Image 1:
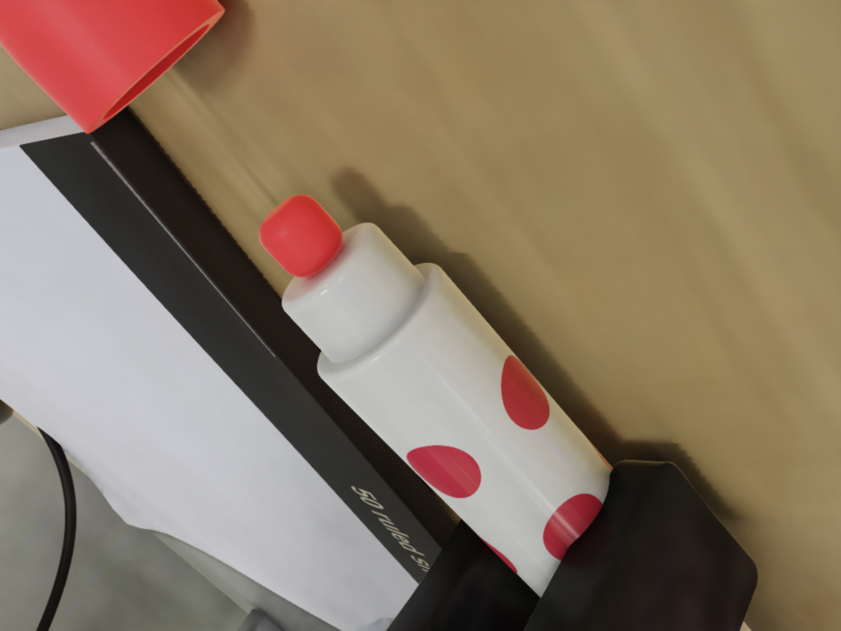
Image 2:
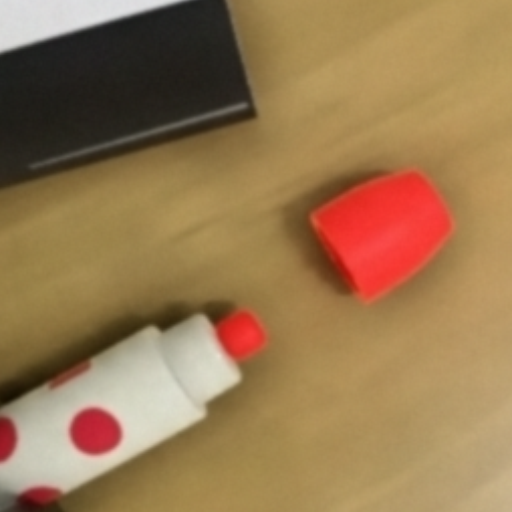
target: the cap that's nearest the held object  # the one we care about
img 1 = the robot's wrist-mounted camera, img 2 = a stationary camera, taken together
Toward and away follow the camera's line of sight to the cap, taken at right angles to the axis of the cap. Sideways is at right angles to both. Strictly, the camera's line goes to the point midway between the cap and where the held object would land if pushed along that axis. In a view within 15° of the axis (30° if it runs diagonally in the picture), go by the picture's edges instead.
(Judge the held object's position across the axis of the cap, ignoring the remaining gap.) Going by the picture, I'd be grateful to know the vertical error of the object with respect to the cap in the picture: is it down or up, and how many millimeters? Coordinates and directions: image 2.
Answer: Down, 2 mm

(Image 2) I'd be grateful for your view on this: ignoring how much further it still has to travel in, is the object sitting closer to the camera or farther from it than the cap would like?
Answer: closer

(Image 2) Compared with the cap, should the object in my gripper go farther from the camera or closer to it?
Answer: It should go farther from the camera.
